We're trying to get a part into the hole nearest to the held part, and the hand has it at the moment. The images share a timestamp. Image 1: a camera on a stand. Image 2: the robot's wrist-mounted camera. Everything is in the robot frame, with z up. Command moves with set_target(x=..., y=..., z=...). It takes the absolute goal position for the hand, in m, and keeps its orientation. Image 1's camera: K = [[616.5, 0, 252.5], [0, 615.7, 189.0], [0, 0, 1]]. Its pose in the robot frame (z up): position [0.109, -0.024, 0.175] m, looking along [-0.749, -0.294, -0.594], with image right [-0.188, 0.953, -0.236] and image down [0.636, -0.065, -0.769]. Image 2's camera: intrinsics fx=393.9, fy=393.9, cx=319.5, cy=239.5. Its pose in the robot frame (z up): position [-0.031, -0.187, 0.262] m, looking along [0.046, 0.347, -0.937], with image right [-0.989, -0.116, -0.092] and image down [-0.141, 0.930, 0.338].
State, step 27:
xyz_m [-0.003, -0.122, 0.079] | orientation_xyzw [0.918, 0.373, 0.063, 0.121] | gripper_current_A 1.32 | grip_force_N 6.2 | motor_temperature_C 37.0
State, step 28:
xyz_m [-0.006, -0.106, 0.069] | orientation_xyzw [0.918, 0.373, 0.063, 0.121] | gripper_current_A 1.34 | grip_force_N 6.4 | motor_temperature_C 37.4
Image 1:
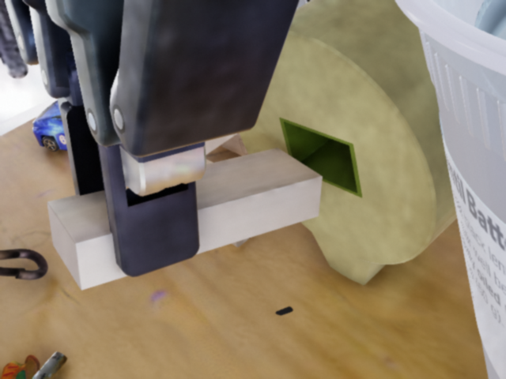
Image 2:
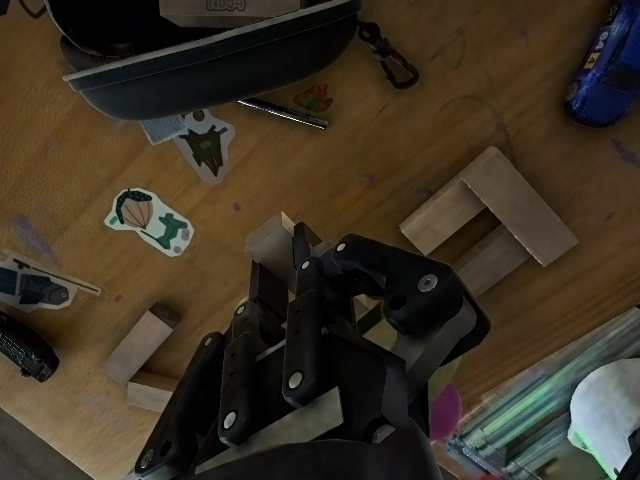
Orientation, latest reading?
[0.918, 0.373, 0.063, 0.121]
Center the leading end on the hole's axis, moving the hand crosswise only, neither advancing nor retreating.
set_target(x=-0.006, y=-0.106, z=0.072)
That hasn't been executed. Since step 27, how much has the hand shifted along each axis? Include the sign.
[-0.003, 0.016, -0.010]
